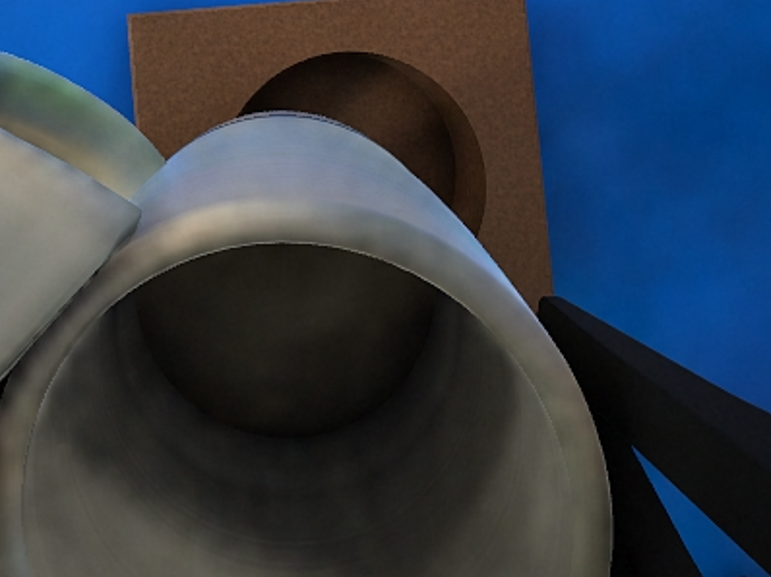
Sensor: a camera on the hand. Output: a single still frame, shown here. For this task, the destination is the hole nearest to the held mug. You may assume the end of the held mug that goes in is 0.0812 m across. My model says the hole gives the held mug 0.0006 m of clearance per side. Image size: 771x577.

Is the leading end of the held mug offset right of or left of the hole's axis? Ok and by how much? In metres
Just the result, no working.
Left, 0.0239 m
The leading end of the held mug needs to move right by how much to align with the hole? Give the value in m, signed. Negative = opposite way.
0.0239
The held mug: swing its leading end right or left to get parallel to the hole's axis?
Left
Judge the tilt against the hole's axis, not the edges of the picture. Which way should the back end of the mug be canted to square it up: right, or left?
It should be canted right.
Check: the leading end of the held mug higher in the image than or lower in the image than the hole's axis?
Lower
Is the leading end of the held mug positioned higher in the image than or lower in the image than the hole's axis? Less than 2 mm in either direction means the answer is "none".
Lower
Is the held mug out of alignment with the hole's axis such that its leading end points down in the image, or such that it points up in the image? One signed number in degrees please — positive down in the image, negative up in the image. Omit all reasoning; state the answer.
0
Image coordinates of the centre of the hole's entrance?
[353, 187]
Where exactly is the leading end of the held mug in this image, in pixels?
[282, 261]
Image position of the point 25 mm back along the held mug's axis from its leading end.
[285, 294]
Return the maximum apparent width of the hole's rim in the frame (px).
274 px
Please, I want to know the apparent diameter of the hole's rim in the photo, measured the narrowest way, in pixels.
267 px
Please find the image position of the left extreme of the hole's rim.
[216, 188]
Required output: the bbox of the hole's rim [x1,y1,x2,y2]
[218, 52, 485, 323]
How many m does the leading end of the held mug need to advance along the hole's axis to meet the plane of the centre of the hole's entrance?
0.0226 m
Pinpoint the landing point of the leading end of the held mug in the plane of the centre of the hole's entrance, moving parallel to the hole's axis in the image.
[274, 238]
